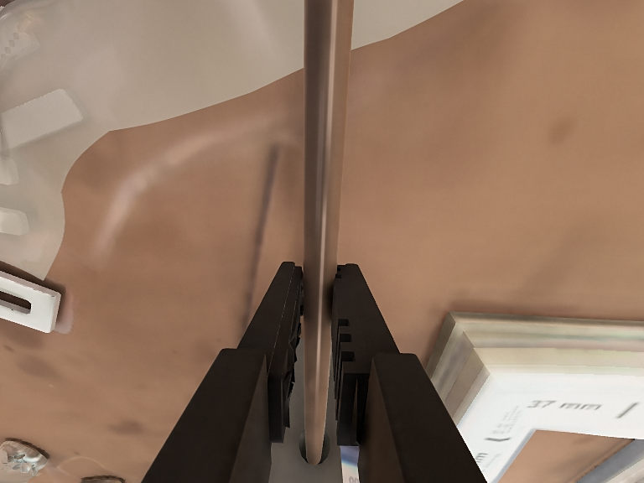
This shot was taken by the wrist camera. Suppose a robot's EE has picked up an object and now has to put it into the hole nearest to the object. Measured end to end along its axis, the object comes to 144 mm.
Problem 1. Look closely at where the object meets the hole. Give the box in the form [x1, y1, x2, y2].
[250, 373, 360, 483]
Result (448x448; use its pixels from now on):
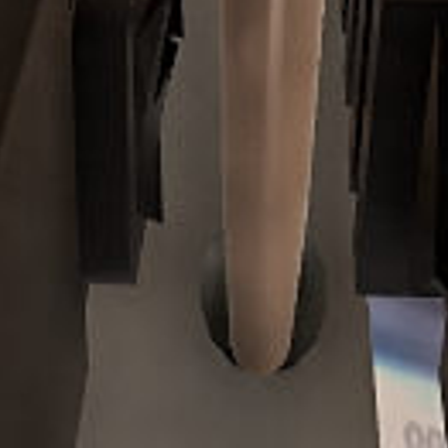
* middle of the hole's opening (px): [262, 288]
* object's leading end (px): [260, 347]
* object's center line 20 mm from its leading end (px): [264, 202]
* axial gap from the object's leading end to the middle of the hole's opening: 2.2 mm
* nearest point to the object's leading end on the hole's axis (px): [263, 278]
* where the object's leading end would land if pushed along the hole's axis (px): [259, 357]
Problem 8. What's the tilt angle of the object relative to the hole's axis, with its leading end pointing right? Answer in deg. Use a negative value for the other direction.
+1
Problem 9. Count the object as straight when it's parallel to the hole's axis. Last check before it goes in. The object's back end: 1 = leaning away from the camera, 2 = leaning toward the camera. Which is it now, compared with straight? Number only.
1
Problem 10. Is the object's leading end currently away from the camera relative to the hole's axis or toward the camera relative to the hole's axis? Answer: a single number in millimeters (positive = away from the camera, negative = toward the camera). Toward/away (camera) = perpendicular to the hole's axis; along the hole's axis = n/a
-5.4
